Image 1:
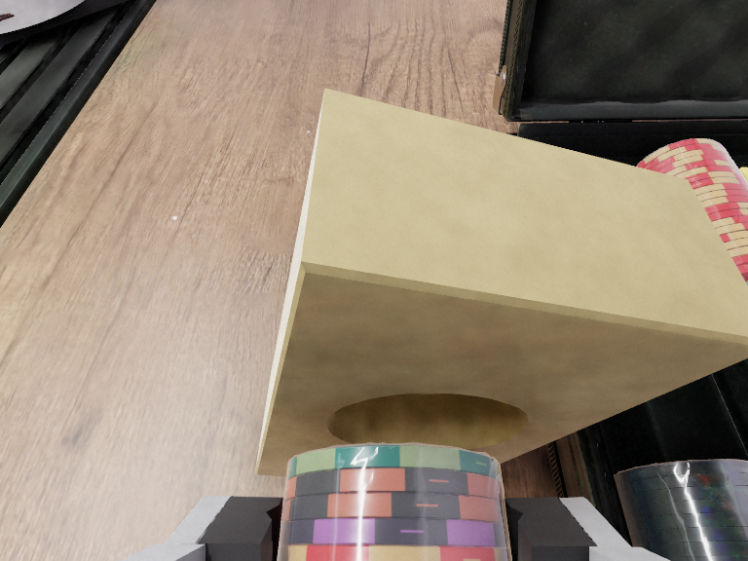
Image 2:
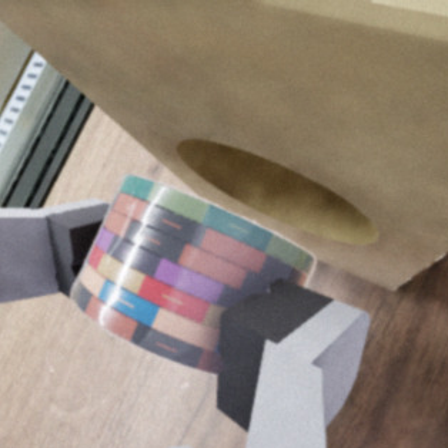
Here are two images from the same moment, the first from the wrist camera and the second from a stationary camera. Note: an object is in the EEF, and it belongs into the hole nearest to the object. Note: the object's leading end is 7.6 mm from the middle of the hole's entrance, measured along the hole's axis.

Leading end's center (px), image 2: [223, 217]
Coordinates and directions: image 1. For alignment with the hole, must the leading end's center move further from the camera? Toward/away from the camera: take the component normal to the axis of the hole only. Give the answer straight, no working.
Yes
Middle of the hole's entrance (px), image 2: [274, 198]
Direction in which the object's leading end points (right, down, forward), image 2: [0.40, -0.92, 0.01]
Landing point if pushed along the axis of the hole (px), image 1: [392, 423]
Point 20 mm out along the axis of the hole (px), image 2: [231, 289]
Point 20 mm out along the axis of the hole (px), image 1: [431, 536]
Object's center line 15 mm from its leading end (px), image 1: [393, 551]
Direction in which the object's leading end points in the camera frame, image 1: [0.01, -0.85, 0.53]
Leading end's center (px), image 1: [392, 462]
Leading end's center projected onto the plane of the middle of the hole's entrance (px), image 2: [239, 183]
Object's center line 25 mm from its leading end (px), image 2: [173, 331]
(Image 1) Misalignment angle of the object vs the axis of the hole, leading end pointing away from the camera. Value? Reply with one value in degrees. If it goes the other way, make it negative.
-2
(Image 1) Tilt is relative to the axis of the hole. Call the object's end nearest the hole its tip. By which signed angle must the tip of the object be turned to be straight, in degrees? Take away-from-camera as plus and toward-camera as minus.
+2°
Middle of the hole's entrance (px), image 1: [425, 428]
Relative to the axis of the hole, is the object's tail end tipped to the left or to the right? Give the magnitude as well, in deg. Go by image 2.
Right, 2 degrees
